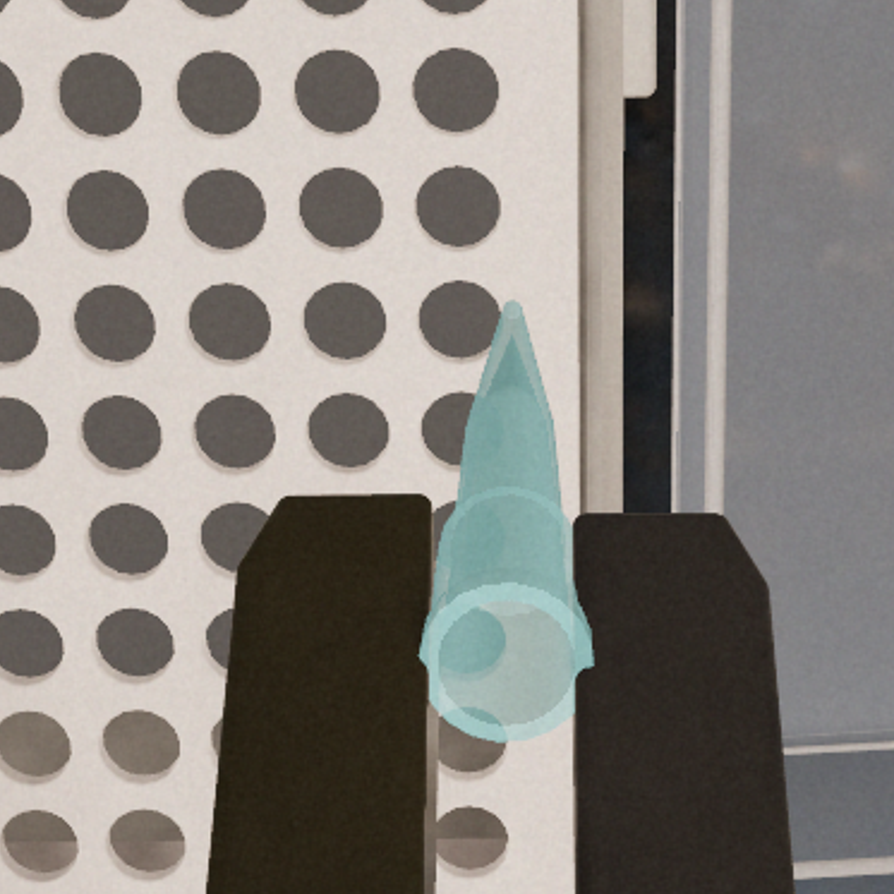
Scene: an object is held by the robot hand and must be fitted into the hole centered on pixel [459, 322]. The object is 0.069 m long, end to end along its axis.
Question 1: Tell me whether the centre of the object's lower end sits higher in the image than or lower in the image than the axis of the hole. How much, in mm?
6.1 mm higher
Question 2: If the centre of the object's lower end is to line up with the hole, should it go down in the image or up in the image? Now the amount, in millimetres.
6.1 mm down
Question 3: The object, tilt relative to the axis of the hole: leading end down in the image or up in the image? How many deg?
2 degrees up
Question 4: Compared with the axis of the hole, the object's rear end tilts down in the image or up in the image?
down
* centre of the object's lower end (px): (512, 309)
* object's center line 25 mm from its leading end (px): (510, 403)
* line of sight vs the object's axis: 16 degrees
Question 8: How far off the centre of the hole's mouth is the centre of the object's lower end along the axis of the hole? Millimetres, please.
Hard to tell from nearly end-on: probably 6 to 28 mm. A side view would settle it.
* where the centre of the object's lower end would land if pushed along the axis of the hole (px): (512, 257)
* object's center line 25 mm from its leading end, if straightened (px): (512, 393)
